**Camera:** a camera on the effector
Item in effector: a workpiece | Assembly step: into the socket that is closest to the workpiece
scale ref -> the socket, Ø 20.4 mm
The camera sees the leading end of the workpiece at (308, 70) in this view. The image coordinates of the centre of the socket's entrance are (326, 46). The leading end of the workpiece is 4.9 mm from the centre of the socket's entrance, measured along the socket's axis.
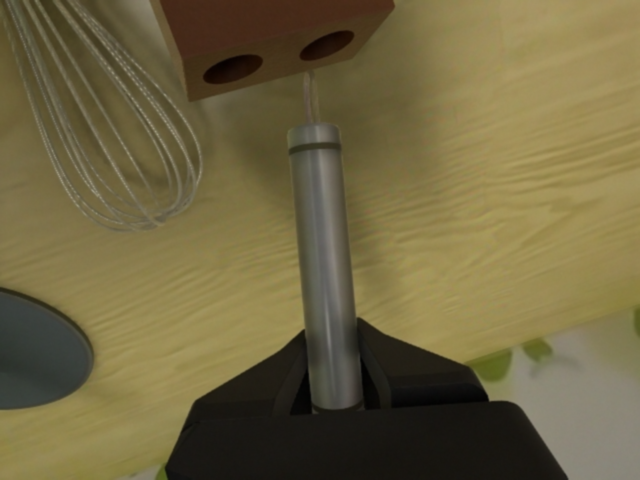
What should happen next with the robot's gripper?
Tilt the workpiece's back end 14° to the right and 7° further from the camera, pivoting on its leading end. Move the workpiece 8.8 mm to the right and 0.7 mm nearer to the camera. Then slide it straight in.
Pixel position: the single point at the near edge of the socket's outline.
(324, 35)
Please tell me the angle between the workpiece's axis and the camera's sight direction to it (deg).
68°
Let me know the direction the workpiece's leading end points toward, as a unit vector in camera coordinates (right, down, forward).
[-0.09, -1.00, -0.04]
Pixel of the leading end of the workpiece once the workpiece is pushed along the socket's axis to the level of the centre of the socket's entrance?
(303, 57)
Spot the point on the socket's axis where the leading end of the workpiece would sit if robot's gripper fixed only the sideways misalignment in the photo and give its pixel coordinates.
(331, 60)
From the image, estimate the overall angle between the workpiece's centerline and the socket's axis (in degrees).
16°
